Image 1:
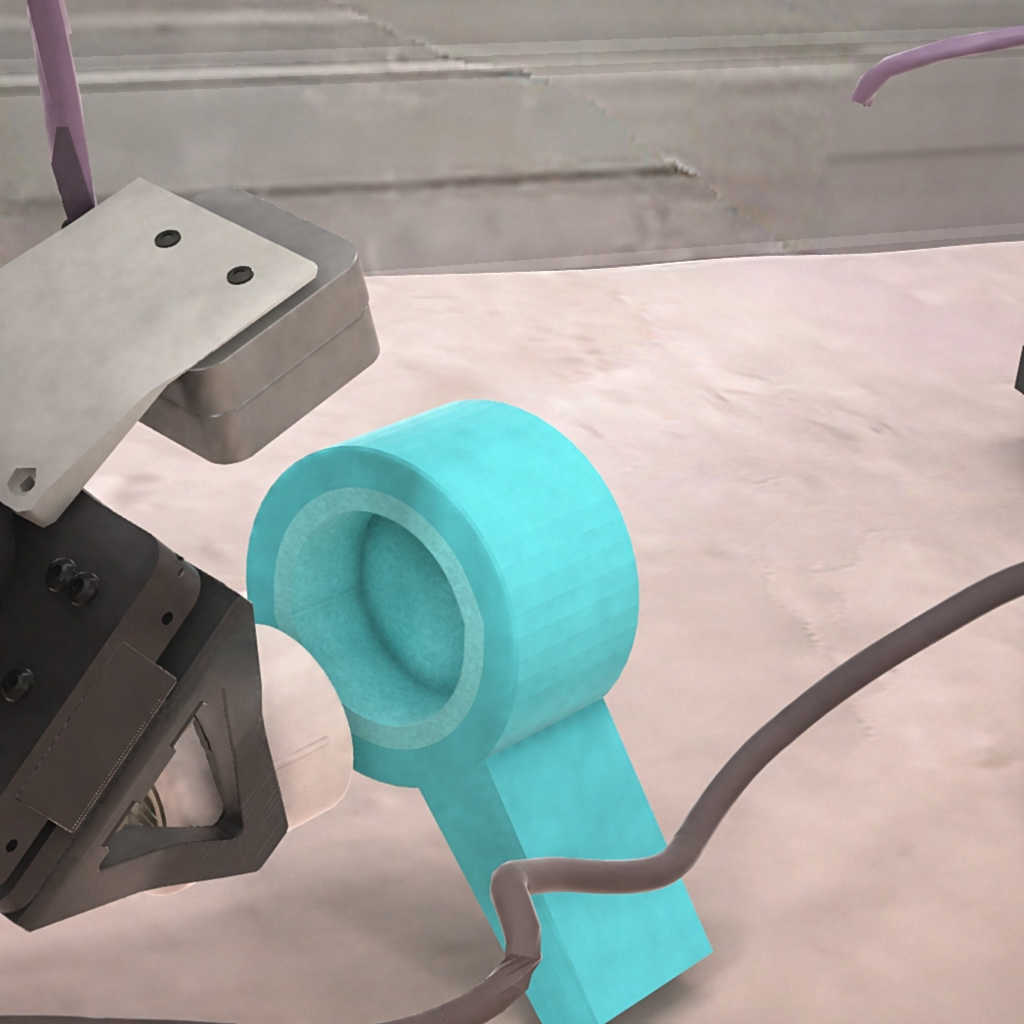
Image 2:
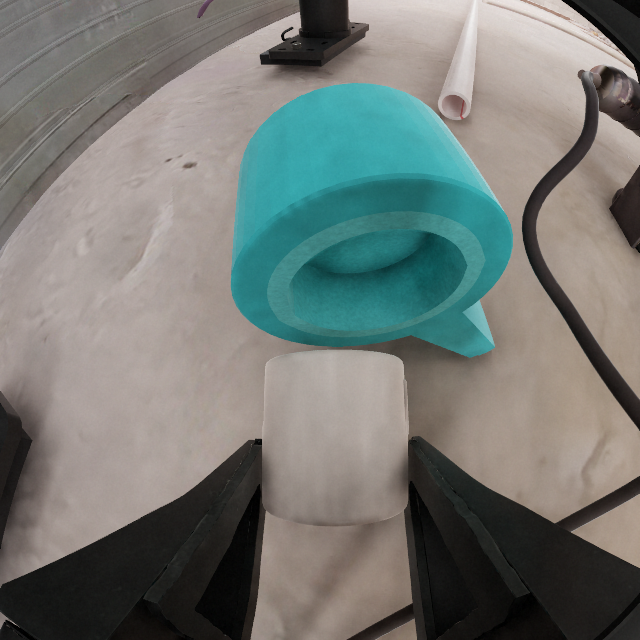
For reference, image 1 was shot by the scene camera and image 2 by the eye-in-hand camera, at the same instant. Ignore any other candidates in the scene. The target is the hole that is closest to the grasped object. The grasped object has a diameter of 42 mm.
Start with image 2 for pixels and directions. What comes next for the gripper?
Tilt the grasped object's back end 7 degrees right and 7 degrees closer to the camera, pivoting on its leading end. Move the grasped object 15.5 mm right and 22.7 mm closer to the camera. Then guide it straight in.
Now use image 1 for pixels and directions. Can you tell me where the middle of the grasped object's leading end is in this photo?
(287, 716)
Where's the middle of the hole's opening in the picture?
(376, 619)
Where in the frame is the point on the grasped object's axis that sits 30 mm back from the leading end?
(174, 773)
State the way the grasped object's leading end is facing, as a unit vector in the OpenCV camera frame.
[0.70, -0.33, 0.63]
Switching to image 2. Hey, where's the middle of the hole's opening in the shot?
(378, 291)
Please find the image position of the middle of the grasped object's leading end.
(334, 364)
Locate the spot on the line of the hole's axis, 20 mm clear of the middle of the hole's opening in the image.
(395, 367)
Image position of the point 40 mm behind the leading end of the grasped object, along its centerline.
(335, 496)
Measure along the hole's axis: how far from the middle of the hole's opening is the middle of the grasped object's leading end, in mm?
9.4 mm
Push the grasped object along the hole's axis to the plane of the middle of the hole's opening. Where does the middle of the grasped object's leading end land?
(330, 336)
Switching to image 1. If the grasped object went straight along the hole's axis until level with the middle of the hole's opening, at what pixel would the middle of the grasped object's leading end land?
(317, 702)
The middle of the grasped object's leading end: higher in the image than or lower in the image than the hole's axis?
Lower
